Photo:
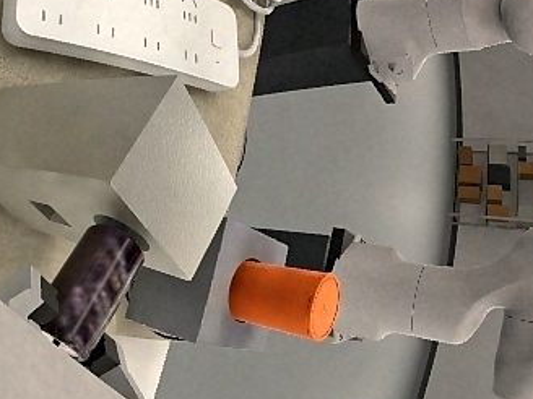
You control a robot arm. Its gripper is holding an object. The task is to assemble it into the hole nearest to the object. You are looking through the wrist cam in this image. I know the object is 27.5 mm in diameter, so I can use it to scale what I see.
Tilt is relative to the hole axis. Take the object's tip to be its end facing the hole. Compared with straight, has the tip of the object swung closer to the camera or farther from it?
farther
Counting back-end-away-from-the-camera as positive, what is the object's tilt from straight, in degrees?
-10.7 degrees
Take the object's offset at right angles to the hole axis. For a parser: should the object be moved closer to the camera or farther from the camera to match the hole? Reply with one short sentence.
It should be moved farther from the camera.
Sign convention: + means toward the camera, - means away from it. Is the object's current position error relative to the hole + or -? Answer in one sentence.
The error is +.
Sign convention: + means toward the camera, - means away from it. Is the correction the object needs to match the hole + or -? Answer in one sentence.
The correction is -.
